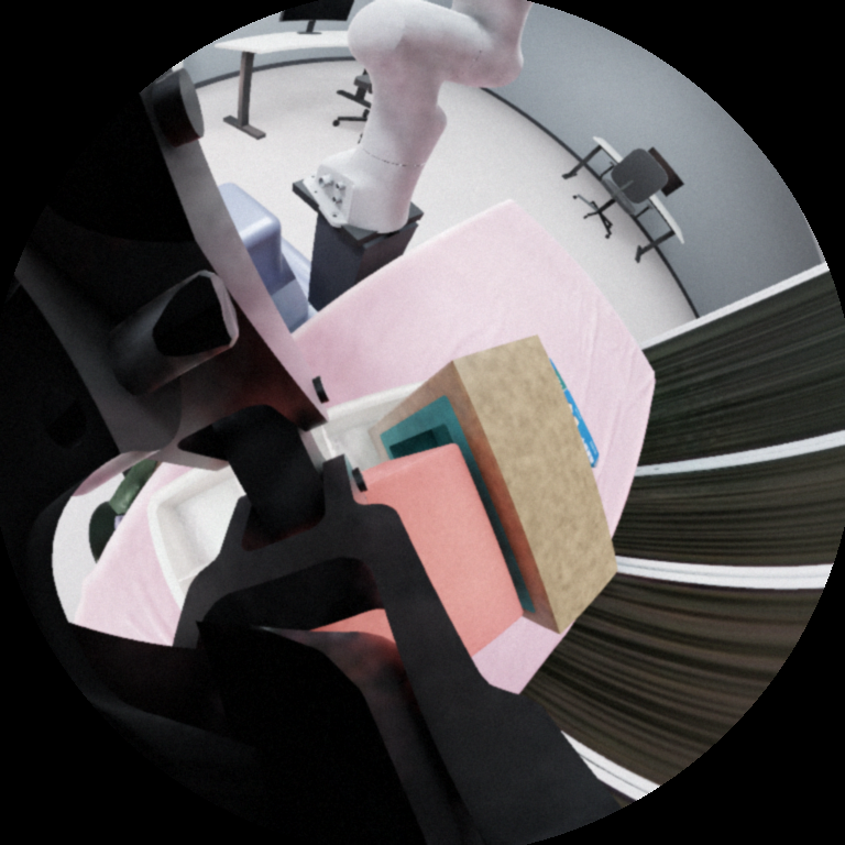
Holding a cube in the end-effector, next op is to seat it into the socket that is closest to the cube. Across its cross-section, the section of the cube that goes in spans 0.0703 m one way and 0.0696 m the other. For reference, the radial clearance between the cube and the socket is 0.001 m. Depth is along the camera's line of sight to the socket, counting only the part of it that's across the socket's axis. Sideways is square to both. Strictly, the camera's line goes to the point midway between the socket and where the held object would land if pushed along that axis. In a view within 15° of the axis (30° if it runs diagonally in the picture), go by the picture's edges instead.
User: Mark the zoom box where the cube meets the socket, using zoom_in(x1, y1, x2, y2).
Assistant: zoom_in(300, 260, 700, 660)
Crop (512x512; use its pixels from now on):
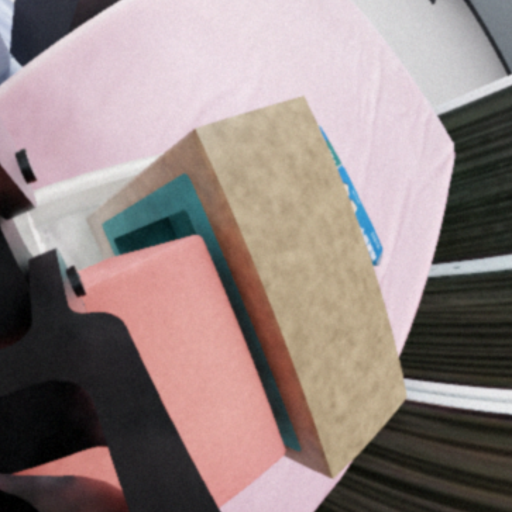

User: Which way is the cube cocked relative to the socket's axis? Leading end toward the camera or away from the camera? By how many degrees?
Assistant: Away, 4 degrees

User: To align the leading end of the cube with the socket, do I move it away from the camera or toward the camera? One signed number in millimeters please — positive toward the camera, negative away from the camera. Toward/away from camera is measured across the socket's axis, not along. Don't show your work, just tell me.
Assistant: -7.8

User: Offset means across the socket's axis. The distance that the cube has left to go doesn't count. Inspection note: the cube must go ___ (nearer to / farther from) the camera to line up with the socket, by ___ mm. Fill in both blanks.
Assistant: Farther from, 7.8 mm

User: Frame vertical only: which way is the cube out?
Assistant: Toward the bottom

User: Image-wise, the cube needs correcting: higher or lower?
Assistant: Higher

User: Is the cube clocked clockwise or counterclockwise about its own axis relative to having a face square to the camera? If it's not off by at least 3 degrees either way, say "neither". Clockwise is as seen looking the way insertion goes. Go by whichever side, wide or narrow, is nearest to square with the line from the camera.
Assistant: Clockwise

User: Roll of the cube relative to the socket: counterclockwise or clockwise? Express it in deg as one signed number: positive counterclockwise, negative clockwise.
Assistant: 0

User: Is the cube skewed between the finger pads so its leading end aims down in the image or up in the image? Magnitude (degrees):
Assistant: 0 degrees

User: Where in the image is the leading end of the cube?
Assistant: (186, 342)

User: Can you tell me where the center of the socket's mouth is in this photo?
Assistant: (181, 319)

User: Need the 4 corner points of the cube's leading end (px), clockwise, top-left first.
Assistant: (110, 257), (203, 231), (290, 451), (175, 401)

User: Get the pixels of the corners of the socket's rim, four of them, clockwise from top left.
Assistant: (113, 239), (185, 208), (277, 426), (177, 379)

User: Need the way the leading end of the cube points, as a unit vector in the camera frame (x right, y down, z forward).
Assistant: [0.82, -0.33, 0.47]

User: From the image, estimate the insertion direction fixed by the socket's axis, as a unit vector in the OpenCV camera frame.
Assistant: [0.84, -0.36, 0.41]

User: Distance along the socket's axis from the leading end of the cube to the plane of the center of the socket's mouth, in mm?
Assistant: 5.5 mm

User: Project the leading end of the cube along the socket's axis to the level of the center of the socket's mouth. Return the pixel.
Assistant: (199, 334)

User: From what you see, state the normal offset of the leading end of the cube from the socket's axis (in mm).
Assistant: 11.1 mm
